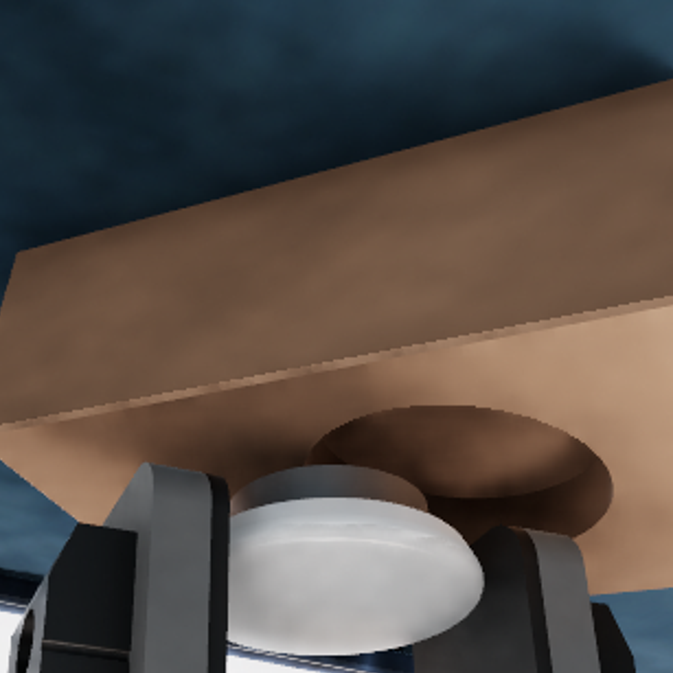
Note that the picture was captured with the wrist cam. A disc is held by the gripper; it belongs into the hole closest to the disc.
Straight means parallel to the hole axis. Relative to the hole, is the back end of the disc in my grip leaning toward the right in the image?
Yes
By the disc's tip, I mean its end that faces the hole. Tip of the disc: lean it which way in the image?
Right
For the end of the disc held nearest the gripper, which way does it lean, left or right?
right
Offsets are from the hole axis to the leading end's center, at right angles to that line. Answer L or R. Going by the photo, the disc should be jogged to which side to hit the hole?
R
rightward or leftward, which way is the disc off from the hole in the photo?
leftward
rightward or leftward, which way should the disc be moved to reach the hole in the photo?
rightward
